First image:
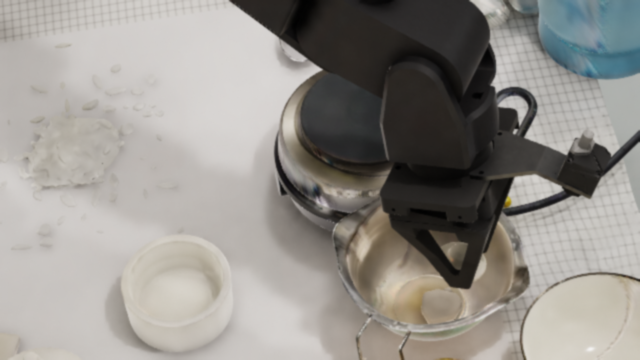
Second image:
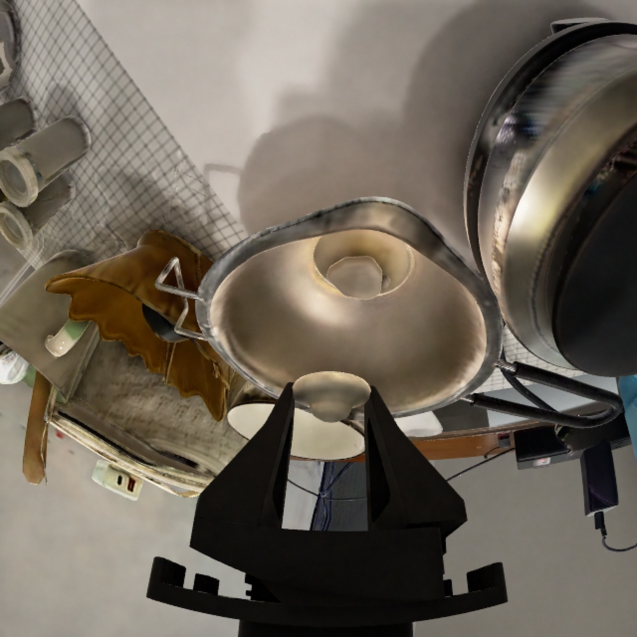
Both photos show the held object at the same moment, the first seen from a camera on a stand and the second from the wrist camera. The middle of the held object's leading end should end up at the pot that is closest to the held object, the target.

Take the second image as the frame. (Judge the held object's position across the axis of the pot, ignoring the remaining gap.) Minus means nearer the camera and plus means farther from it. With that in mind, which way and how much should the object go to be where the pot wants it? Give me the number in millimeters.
-22.4 mm
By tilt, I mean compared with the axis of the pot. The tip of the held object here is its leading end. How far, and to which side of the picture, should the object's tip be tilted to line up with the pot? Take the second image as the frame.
9° to the right
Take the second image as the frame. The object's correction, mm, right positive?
4.3 mm
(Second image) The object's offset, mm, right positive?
-4.3 mm
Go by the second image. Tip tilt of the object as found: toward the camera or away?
As found, the tip is tilted 6° toward the camera.
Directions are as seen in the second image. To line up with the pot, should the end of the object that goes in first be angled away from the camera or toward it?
away
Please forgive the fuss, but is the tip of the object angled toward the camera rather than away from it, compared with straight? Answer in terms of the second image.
Yes
